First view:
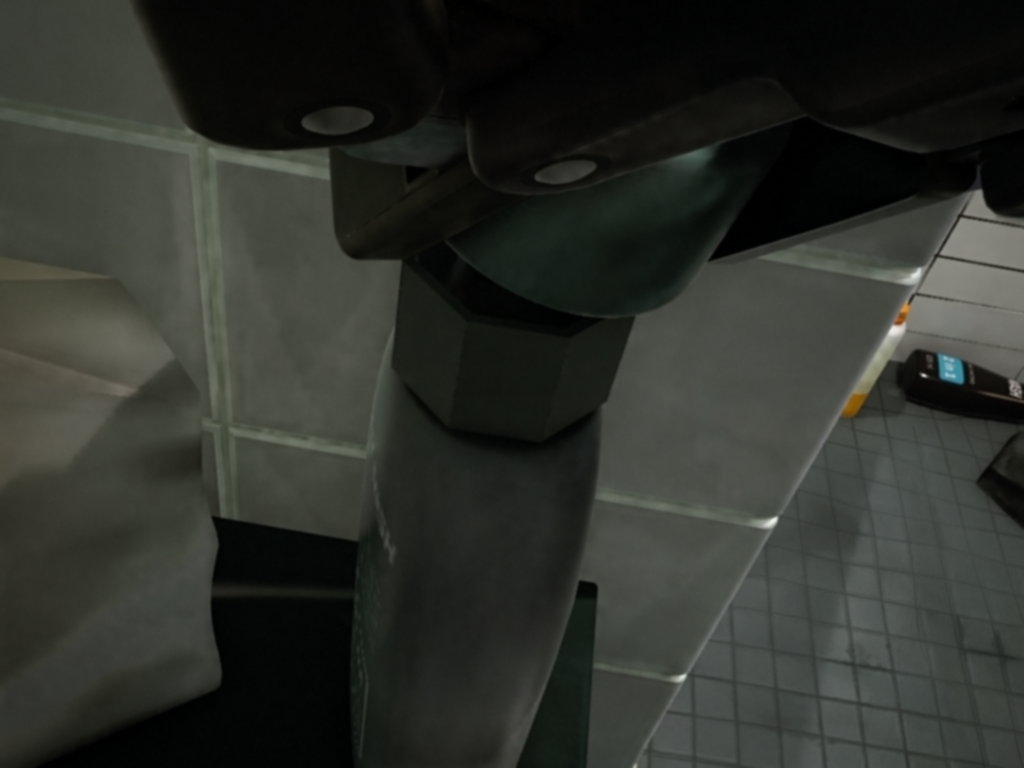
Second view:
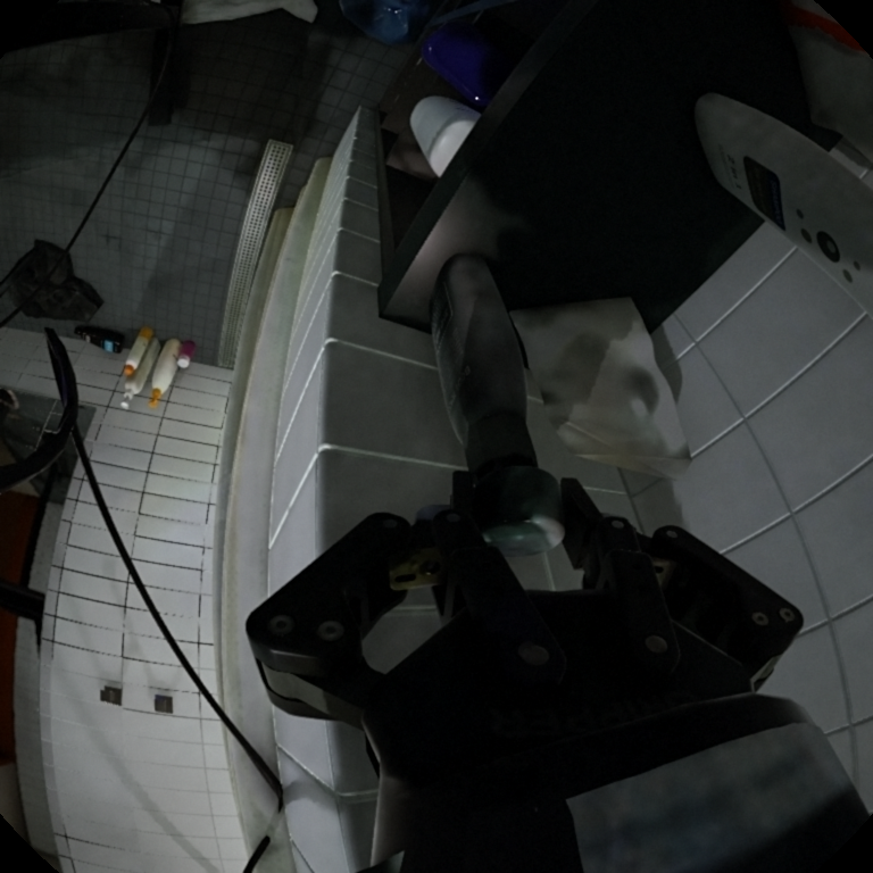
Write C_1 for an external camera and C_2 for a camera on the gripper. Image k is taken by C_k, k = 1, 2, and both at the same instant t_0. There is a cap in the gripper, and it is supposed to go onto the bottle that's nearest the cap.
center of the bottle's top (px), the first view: (524, 246)
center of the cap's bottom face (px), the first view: (551, 205)
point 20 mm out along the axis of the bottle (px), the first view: (552, 110)
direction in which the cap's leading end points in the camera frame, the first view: [-0.35, 0.63, 0.70]
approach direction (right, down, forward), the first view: [-0.15, 0.66, 0.74]
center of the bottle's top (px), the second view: (505, 472)
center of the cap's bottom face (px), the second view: (516, 489)
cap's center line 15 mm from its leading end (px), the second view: (518, 522)
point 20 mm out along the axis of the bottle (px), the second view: (516, 514)
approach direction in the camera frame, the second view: [-0.14, -0.82, 0.56]
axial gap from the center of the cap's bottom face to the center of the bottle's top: 11.2 mm
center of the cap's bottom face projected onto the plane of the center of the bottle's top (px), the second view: (510, 465)
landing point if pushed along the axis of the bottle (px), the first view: (534, 278)

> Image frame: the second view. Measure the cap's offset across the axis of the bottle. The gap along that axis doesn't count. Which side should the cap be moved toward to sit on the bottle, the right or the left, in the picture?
left

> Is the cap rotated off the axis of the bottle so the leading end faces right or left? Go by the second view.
right

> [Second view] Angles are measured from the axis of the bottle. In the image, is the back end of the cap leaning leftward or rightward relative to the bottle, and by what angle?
Leftward, 9.4°

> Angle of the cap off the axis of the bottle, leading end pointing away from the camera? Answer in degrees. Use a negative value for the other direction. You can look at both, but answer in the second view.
7.4

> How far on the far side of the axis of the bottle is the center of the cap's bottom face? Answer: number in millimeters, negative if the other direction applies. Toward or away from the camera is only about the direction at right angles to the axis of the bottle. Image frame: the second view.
-5.1
